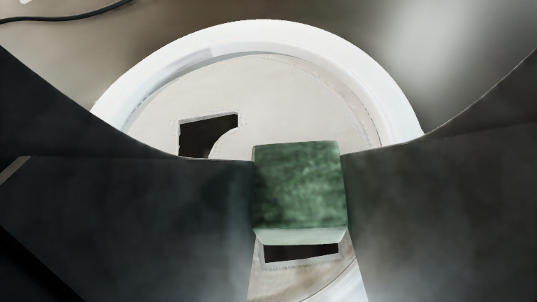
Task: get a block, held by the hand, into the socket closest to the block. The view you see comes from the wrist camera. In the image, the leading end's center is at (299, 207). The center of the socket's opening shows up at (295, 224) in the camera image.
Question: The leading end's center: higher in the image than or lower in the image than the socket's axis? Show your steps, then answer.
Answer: Leading end at (299, 207), socket at (295, 224)
Gap along the axis ≈ 16.9 mm
Pushed straight in, it lands at (299, 217)
Its miss has a component of 6.9 px toward the top of the picture
Scale that way ≈ 2.21 px/mm
Offset = 6.9 / 2.21 = 3.1 mm
Final answer: higher
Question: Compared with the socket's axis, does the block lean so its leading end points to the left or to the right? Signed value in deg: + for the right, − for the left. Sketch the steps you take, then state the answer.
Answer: Leading end at (299, 207)
20 mm back along its center line: (297, 191)
If it were straight, that would be at (298, 192)
The difference has a component of 0.9 px to the left
At about 2.91 px/mm, that's 0.9 / 2.91 = 0.3 mm
Its back end leans asin(0.3 / 20) = 1° that way, so its leading end points to the right
Final answer: 1
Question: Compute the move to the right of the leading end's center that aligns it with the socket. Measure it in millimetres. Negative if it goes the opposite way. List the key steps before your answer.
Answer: Leading end at (299, 207), socket at (295, 224)
Gap along the axis ≈ 16.9 mm
Pushed straight in, it lands at (299, 217)
Its miss has a component of 3.9 px to the right
Scale that way ≈ 2.22 px/mm
Offset = 3.9 / 2.22 = 1.8 mm
Final answer: -1.8
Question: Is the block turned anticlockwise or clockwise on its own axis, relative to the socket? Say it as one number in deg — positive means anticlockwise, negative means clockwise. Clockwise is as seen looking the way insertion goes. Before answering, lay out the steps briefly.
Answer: Across its leading end, its midline runs from (262, 209) to (336, 206)
Matched to the socket, that would run from (262, 213) to (335, 201)
So it's rolled about 8° clockwise
Final answer: -8
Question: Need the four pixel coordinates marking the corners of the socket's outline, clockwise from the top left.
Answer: (251, 194), (327, 181), (345, 257), (260, 271)
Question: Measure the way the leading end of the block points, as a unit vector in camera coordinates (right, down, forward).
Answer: [0.12, 0.45, 0.88]
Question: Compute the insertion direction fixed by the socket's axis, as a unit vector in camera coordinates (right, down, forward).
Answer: [0.11, 0.43, 0.90]
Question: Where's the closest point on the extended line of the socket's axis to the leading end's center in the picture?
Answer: (294, 215)
